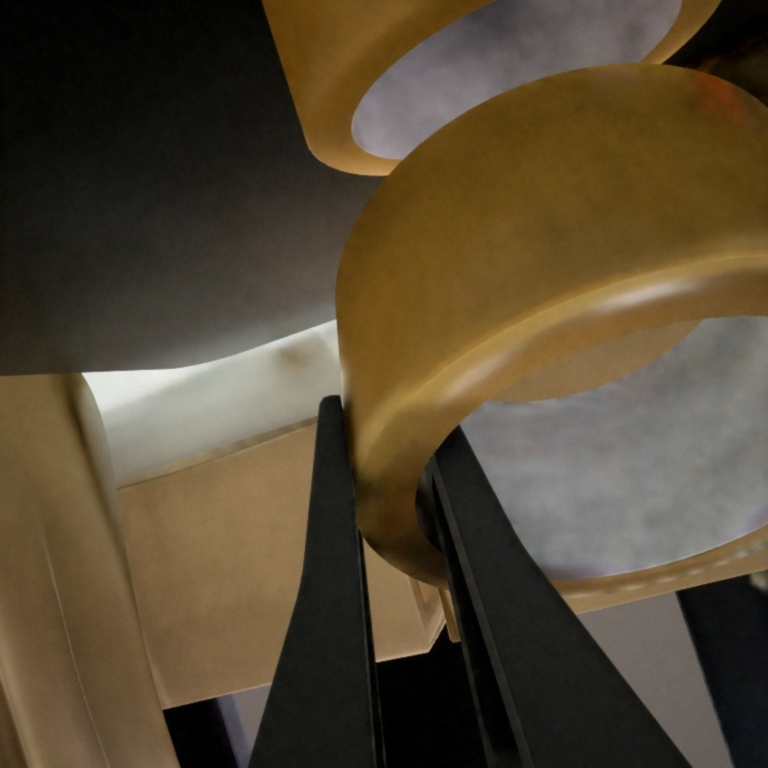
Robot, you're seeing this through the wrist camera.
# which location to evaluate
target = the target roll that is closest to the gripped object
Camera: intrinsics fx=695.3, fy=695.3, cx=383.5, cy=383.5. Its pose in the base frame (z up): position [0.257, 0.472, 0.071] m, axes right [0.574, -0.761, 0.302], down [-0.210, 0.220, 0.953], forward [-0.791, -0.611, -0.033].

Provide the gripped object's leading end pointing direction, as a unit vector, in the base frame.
[-0.41, -0.48, -0.77]
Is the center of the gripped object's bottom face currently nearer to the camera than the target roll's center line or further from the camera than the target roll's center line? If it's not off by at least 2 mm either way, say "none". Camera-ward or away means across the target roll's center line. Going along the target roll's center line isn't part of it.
nearer
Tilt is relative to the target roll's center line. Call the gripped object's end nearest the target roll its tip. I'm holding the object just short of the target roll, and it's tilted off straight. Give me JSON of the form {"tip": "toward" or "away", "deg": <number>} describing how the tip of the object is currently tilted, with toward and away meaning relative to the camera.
{"tip": "away", "deg": 39.4}
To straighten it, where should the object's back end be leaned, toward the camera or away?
It should be leaned away from the camera.
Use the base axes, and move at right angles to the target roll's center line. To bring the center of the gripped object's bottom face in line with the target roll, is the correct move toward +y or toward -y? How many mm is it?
-y, 10.0 mm
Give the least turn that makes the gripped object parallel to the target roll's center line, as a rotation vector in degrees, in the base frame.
[30, -26, 0]
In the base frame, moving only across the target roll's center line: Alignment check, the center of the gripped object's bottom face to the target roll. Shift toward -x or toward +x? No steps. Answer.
-x
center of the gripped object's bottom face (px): (562, 289)
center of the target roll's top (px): (509, 82)
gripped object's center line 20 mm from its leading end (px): (590, 359)
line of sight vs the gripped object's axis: 46.0°
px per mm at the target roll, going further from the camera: 1.7
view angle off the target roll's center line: 69.2°
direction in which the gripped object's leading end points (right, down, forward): [-0.10, -0.76, 0.65]
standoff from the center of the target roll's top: 48.7 mm
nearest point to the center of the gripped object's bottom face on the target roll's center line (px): (577, 287)
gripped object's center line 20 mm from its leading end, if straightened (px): (592, 379)
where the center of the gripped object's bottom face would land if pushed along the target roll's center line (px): (490, 70)
